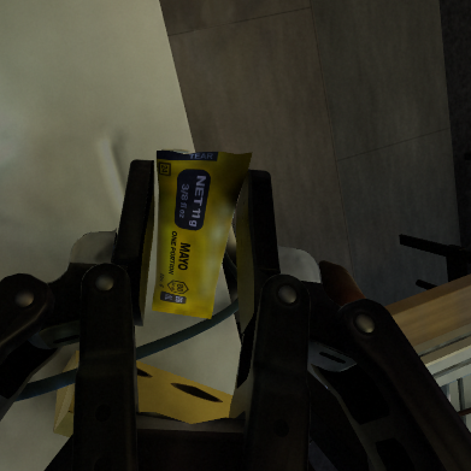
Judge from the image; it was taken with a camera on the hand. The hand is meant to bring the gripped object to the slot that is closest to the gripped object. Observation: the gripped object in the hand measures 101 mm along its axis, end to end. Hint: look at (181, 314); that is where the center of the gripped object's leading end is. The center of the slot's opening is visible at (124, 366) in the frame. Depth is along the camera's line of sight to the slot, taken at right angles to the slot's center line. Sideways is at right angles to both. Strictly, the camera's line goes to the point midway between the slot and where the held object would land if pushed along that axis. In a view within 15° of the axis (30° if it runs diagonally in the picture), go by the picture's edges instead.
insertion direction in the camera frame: [-0.47, 0.68, 0.56]
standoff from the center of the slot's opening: 57.4 mm
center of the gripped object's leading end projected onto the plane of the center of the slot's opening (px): (135, 370)
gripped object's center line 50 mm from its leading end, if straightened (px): (235, 248)
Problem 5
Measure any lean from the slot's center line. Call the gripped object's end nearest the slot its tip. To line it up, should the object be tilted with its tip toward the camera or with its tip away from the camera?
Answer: Tilt it 19° with its tip toward the camera.
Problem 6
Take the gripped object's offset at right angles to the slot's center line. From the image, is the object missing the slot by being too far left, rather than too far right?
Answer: No
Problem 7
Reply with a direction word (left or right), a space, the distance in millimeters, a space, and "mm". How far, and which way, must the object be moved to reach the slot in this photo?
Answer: left 6.3 mm
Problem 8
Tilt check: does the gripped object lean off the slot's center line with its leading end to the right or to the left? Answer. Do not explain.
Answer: right
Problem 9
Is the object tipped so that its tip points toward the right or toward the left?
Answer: Its tip points toward the right.
